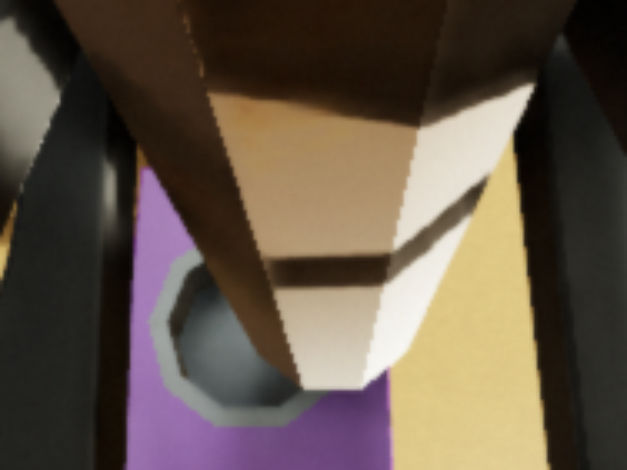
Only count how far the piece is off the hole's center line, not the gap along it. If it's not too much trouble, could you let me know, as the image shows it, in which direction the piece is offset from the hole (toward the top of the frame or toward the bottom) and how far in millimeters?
Toward the top of the frame, 1.2 mm
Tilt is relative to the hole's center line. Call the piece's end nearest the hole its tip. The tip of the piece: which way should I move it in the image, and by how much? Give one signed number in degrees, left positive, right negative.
5°
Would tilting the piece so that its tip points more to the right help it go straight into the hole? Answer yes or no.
no
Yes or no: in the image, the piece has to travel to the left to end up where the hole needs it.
Yes
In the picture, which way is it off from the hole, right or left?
right
